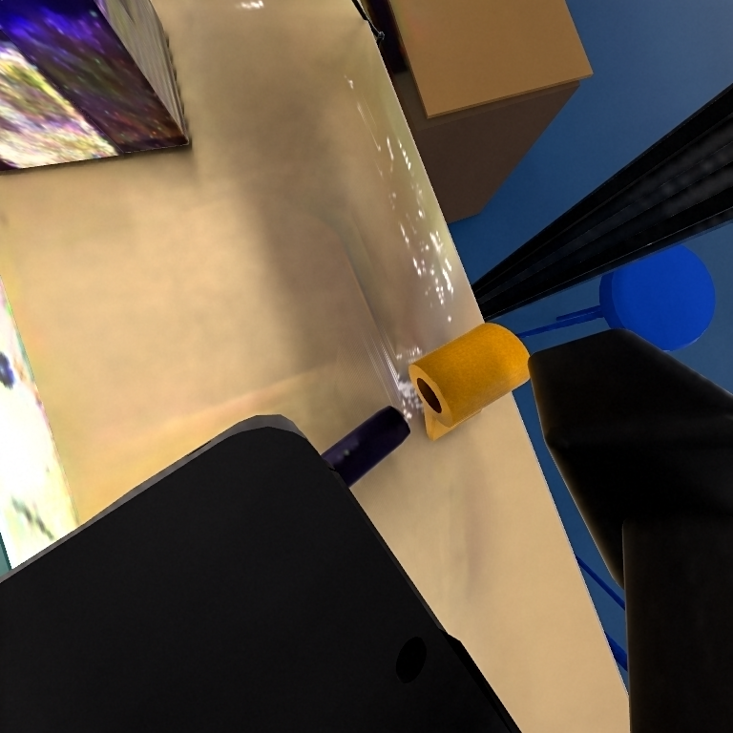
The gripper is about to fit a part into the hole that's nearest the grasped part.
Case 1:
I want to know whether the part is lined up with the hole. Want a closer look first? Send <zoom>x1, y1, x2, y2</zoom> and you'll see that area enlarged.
<zoom>300, 320, 450, 470</zoom>
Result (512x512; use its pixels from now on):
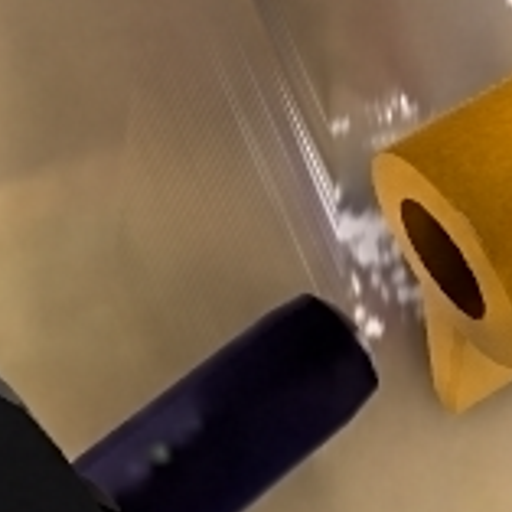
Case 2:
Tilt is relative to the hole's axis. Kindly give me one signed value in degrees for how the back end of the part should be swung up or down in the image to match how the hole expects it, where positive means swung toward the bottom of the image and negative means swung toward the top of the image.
-7°
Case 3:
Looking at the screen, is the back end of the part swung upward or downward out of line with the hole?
downward
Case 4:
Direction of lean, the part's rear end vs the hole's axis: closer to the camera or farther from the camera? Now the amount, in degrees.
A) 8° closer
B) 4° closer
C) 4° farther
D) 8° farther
A
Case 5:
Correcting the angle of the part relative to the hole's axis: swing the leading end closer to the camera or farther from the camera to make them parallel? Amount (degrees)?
Closer, 8°
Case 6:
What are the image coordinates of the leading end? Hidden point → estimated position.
(349, 333)
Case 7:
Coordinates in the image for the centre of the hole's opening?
(440, 258)
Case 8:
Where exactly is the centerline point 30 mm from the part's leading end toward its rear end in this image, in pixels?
(206, 443)
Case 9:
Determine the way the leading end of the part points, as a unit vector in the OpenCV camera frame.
[0.81, -0.53, 0.27]
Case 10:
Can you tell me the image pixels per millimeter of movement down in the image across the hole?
5.8
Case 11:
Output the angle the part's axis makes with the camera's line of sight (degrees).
75°
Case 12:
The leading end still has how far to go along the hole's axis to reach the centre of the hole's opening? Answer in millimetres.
20.9 mm
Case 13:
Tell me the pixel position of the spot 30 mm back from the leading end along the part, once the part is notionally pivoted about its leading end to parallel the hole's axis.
(196, 423)
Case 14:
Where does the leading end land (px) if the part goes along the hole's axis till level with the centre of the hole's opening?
(452, 272)
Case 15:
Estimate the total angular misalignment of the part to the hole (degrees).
11°
